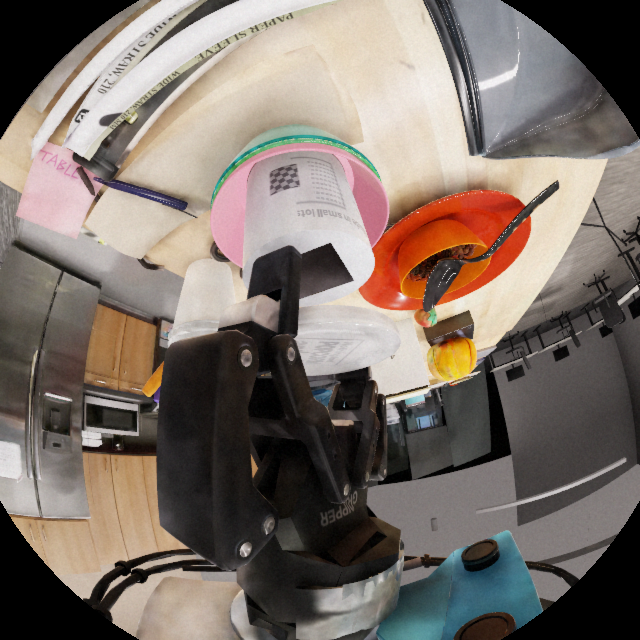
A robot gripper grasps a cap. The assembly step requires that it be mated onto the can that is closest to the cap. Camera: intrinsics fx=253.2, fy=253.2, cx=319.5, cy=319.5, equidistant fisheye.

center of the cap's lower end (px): [319, 342]
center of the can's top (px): [309, 276]
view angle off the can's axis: 56°
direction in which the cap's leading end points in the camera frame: [-0.07, -0.90, 0.43]
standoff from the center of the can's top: 0.0385 m
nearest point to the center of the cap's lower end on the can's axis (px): [320, 341]
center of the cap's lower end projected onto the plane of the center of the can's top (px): [308, 278]

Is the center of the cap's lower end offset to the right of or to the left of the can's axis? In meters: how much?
left, 0.0006 m

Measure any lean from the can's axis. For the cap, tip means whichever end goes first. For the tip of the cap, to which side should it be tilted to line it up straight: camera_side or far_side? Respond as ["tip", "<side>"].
["tip", "camera_side"]

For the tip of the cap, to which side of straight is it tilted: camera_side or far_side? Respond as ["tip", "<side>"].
["tip", "far_side"]

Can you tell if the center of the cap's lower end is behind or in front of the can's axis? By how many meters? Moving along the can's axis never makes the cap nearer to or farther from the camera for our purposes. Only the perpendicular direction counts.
behind, 0.0012 m
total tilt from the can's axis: 5°
